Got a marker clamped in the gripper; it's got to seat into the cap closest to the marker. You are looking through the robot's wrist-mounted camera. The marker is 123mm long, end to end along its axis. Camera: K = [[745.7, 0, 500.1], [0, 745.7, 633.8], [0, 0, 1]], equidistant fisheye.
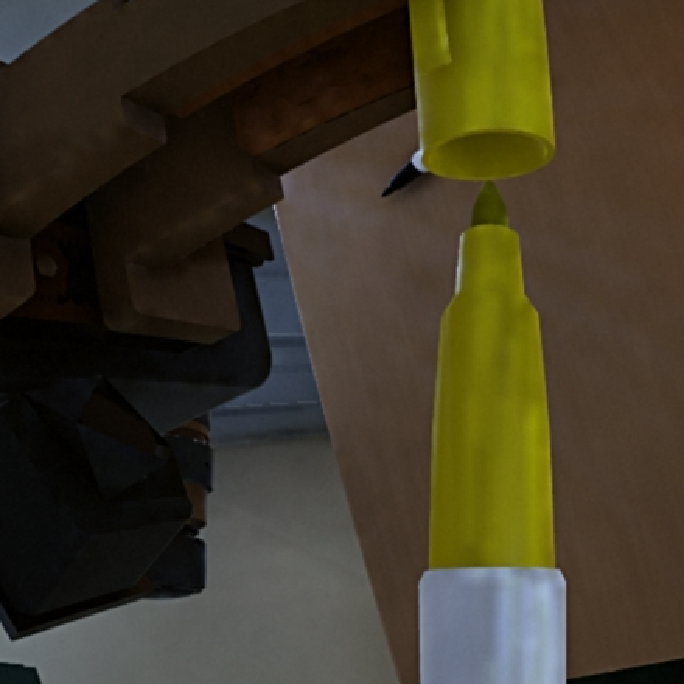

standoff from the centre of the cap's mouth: 5 mm
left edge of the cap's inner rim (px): [429, 161]
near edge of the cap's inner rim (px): [486, 132]
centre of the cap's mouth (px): [488, 156]
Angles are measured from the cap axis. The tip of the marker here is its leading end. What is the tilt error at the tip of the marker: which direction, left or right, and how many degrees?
Right, 3°
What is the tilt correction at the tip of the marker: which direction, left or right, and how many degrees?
Left, 3°
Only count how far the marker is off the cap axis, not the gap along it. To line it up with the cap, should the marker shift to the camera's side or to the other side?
the other side
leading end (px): [489, 183]
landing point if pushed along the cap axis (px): [485, 139]
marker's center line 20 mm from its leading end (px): [490, 382]
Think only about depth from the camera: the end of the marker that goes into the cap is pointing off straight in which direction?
Away from the camera
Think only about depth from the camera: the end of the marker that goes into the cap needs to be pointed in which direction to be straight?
Toward the camera
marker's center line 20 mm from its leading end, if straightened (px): [504, 390]
